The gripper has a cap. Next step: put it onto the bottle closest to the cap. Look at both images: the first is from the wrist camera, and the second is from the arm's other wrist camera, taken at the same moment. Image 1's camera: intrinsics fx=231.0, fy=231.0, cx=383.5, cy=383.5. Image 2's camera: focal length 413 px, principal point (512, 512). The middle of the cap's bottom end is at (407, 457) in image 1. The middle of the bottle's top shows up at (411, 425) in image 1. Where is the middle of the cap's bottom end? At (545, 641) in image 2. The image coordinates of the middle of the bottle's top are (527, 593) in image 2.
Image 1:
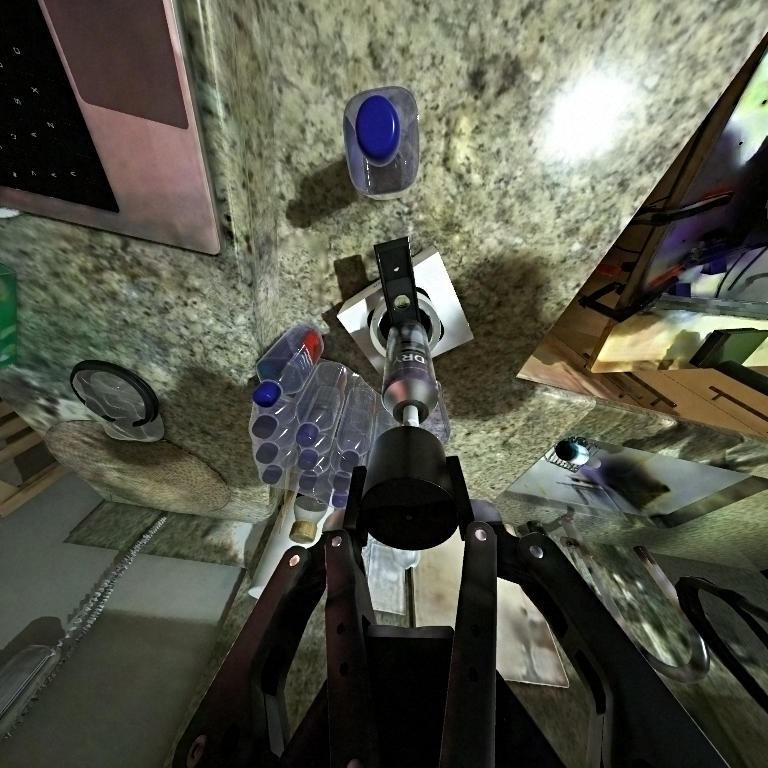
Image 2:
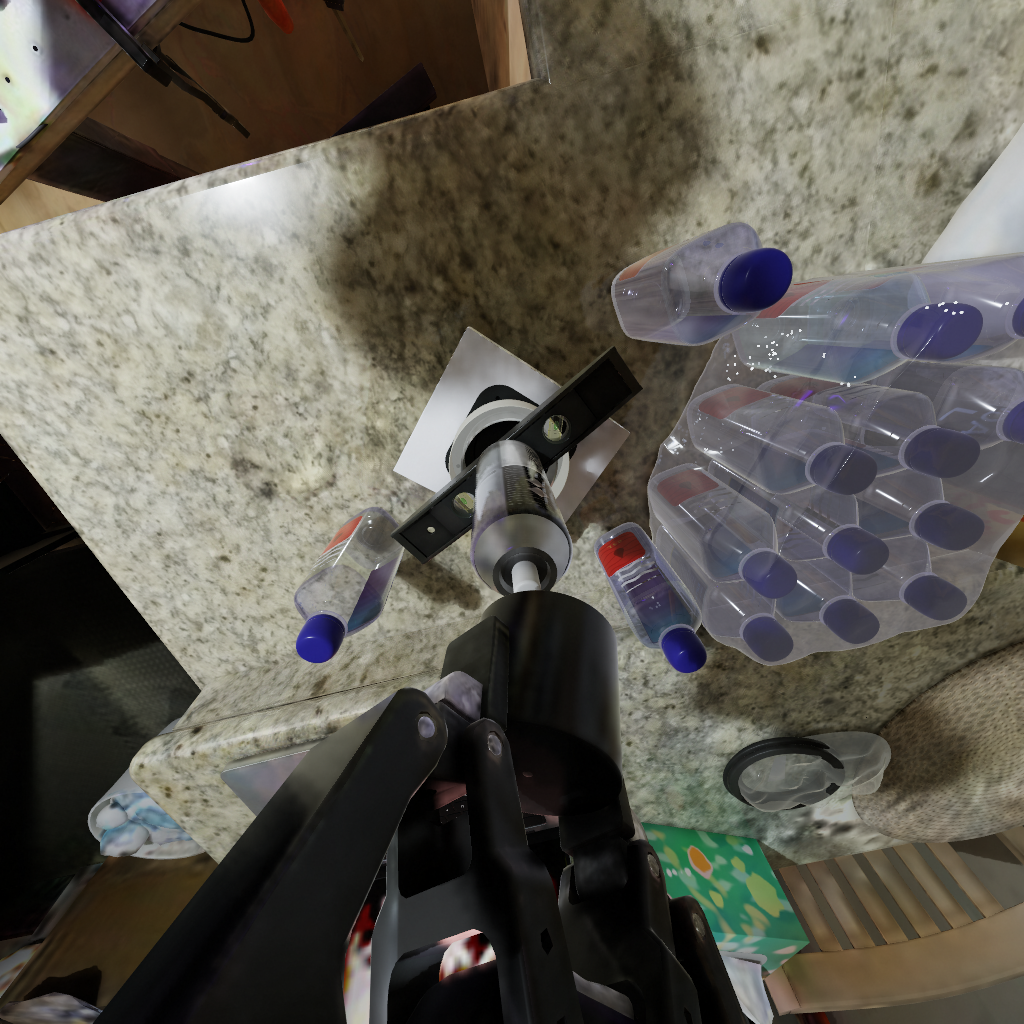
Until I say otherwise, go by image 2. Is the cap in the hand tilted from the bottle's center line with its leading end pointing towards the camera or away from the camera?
towards
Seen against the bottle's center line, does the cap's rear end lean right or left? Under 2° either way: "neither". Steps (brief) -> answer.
Leading end at (545, 641)
30 mm back along its center line: (535, 718)
If it were straight, that would be at (558, 710)
The difference has a component of 24.4 px left
At about 3.24 px/mm, that's 24.4 / 3.24 = 7.5 mm
Its rear end leans asin(7.5 / 30) = 14° that way, so its leading end points right
Final answer: left
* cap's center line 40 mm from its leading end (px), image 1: (408, 506)
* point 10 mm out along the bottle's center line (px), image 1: (411, 435)
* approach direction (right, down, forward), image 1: [0.06, -0.60, 0.80]
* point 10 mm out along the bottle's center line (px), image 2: (530, 607)
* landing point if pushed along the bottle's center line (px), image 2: (537, 596)
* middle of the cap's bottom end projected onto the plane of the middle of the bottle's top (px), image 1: (406, 427)
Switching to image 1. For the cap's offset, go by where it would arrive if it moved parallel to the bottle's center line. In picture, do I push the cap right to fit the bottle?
Yes
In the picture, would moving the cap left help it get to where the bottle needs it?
No
